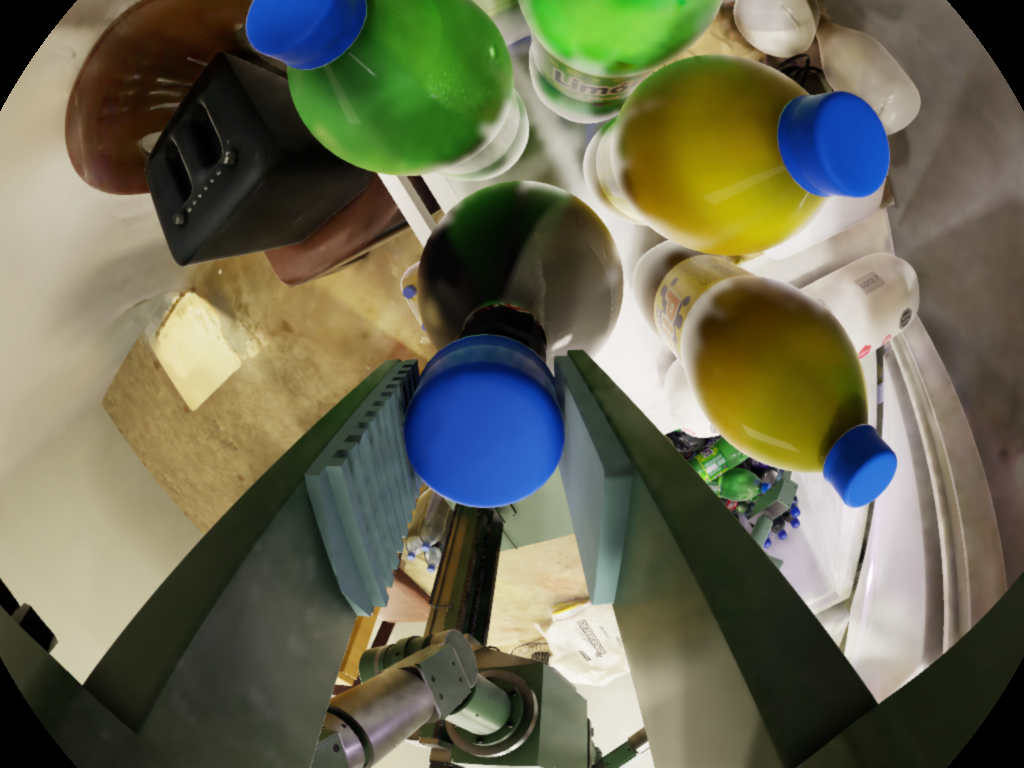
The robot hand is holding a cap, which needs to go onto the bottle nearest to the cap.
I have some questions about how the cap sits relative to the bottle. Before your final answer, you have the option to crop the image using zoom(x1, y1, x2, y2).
zoom(390, 260, 610, 480)
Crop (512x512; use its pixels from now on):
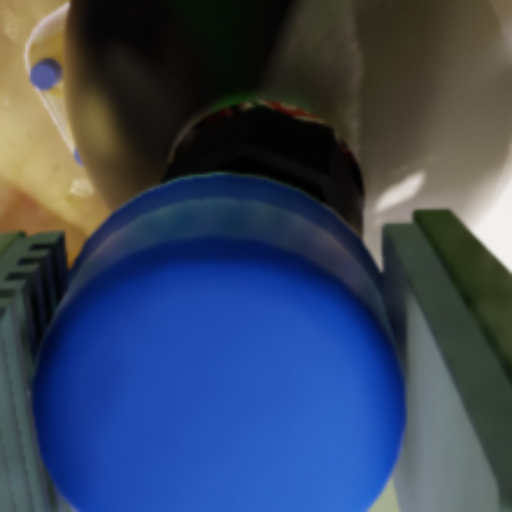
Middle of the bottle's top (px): (248, 250)
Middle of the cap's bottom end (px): (225, 338)
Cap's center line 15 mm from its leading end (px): (218, 410)
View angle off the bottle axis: 26°
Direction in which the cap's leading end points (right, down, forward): [-0.02, -0.33, 0.94]
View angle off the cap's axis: 22°
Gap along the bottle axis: 19.1 mm
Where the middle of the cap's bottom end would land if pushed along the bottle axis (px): (249, 251)
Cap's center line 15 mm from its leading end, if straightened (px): (198, 433)
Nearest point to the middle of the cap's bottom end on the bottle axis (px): (224, 338)
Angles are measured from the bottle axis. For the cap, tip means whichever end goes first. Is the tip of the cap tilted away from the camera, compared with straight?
Yes
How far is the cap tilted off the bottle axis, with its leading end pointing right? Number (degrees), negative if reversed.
-4
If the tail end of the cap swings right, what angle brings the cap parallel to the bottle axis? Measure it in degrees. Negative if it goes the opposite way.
-4
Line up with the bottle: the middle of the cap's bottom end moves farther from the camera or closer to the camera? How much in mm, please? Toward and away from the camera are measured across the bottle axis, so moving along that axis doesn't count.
0.0 mm
